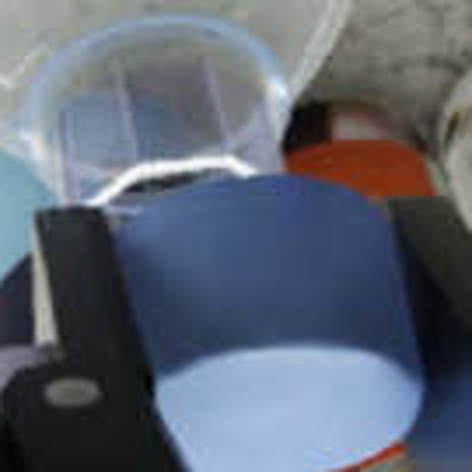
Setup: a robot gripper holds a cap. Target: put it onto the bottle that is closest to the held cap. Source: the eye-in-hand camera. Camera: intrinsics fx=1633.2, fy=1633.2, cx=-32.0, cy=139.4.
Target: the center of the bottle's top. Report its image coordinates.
[180, 236]
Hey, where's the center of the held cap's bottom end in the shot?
[245, 259]
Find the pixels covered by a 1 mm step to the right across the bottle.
9.6
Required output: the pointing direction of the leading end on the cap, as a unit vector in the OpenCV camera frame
[-0.03, -0.79, 0.61]
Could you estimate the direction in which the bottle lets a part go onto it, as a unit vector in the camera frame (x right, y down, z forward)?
[-0.07, -0.71, 0.70]
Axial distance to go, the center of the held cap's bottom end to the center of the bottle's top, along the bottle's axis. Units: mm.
4.7 mm
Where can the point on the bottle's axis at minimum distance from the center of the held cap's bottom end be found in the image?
[187, 270]
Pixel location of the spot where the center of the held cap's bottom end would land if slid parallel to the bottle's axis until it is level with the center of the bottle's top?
[236, 224]
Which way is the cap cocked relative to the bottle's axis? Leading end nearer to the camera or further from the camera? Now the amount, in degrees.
Nearer, 7°
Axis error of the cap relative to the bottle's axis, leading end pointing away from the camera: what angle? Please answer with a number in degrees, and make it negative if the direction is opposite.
-7
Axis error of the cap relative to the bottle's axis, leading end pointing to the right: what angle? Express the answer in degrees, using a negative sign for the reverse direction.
4
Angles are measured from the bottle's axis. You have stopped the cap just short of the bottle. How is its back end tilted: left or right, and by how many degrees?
Left, 4°
